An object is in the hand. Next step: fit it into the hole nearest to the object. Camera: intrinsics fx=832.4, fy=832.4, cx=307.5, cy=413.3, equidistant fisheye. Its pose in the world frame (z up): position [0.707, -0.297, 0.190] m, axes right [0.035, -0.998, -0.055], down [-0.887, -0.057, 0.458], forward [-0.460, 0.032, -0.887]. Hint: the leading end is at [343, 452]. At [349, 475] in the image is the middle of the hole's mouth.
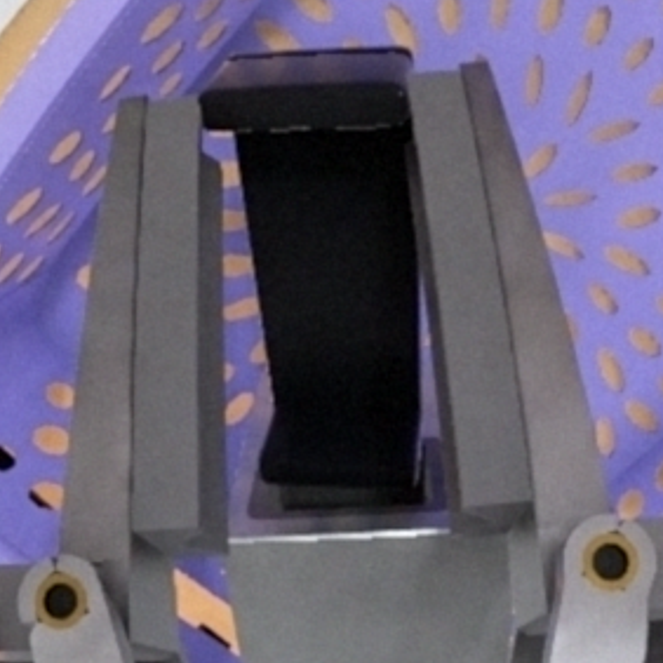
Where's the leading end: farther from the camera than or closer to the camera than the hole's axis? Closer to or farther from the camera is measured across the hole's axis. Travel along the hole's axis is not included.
farther
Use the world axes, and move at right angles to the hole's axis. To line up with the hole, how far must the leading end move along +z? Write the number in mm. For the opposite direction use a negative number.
+4.7
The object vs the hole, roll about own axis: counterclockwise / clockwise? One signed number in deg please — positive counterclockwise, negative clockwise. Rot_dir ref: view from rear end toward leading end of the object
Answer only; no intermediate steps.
-7
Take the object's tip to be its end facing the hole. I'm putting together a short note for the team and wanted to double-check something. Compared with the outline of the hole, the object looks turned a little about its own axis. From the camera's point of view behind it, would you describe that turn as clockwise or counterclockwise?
Clockwise
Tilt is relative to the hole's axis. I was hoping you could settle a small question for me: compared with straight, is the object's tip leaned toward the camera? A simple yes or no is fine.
No
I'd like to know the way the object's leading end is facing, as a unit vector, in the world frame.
[-0.97, -0.11, -0.21]
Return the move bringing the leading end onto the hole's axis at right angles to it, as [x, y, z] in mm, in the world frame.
[0.1, -1.0, 4.7]
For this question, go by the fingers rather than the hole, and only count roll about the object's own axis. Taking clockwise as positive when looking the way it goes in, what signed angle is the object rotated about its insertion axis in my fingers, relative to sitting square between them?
9°
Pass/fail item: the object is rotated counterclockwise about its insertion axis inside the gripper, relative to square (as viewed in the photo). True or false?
False
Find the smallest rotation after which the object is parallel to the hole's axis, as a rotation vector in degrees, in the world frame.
[-2, 12, 0]
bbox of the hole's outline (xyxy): [264, 442, 433, 512]
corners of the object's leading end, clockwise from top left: [279, 414], [423, 418], [417, 494], [258, 488]
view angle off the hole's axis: 59°
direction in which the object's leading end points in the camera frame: [0.09, 0.77, 0.63]
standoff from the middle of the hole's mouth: 2.6 mm
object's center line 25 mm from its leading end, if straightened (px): [334, 333]
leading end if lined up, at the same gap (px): [348, 464]
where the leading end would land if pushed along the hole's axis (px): [344, 463]
